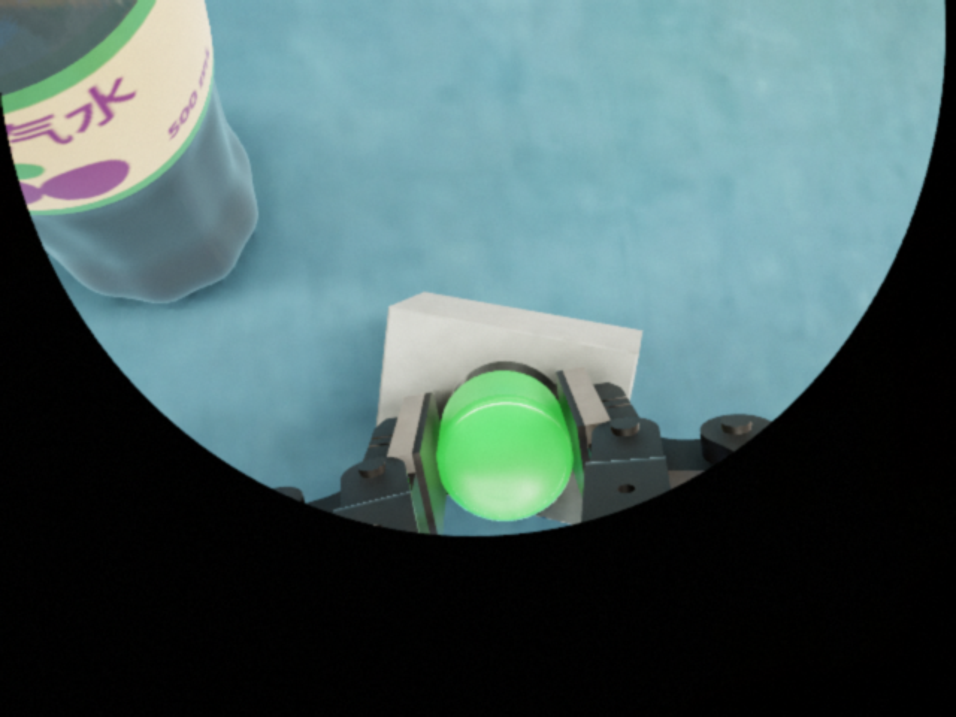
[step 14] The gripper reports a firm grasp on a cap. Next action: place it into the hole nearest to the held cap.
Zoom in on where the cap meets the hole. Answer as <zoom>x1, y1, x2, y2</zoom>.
<zoom>360, 330, 560, 530</zoom>
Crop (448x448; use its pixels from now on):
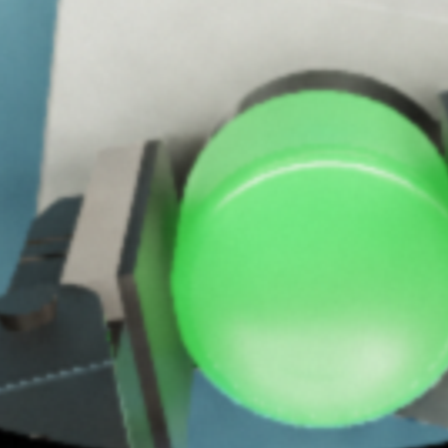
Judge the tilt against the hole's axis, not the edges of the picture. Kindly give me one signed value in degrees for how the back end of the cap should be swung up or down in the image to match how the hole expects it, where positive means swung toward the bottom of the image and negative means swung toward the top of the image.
-4°
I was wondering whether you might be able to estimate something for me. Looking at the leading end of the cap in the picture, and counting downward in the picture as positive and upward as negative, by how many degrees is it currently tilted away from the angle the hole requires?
-4°
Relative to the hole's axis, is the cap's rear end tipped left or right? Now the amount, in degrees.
Right, 14°
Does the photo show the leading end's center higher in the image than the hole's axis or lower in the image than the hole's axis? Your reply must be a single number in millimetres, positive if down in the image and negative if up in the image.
0
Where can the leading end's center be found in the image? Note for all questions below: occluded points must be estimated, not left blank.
[319, 223]
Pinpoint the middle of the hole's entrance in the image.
[331, 206]
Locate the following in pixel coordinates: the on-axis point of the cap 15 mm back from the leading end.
[323, 279]
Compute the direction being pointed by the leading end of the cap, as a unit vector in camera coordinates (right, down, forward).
[0.01, -0.28, 0.96]
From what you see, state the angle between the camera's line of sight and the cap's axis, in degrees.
22°
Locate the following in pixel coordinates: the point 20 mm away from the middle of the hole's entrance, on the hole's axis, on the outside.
[291, 265]
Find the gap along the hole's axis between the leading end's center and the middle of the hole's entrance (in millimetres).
7 mm
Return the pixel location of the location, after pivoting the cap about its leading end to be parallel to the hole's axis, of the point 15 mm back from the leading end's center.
[288, 269]
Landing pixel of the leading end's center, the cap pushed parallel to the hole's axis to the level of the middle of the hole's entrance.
[331, 205]
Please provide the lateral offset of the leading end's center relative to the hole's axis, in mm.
0 mm
